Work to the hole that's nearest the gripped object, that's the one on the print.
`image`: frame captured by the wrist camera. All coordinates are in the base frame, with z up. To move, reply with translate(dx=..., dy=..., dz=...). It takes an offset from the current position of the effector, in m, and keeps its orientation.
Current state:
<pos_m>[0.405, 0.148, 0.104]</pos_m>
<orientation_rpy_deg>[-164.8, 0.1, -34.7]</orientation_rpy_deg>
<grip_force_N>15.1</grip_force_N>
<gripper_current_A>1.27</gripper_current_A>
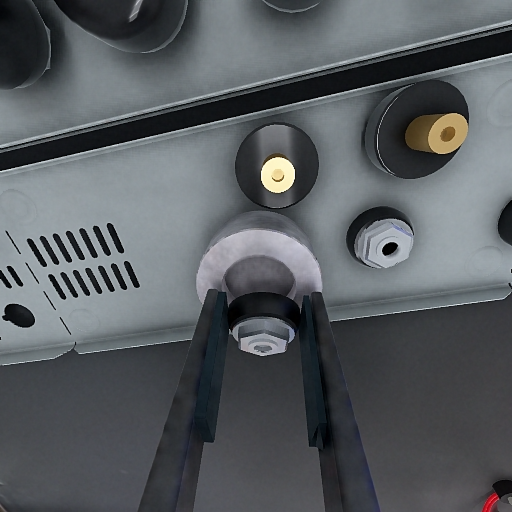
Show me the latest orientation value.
[-164.8, 0.1, -34.7]

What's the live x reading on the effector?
0.405 m
